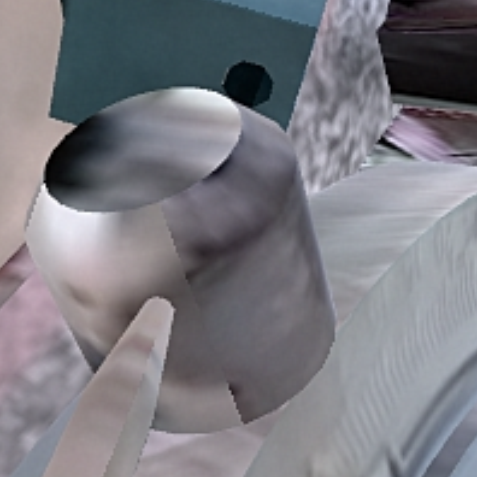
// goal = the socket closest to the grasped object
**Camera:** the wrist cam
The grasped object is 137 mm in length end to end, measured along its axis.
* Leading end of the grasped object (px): [159, 309]
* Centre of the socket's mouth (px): [247, 84]
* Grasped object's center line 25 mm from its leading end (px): [104, 440]
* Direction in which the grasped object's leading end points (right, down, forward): [0.29, -0.41, 0.87]
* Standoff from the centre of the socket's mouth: 7.03 cm
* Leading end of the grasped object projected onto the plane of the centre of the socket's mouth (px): [253, 73]
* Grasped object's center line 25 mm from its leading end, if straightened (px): [102, 452]
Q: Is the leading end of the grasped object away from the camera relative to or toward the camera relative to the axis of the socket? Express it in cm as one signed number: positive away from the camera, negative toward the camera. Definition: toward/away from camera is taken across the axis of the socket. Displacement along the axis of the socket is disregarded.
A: -0.27
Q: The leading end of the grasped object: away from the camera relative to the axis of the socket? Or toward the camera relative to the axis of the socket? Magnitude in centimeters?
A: Toward, 0.27 cm
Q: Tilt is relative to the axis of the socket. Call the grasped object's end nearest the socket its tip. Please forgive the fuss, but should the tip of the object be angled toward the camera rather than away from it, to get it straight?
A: Yes
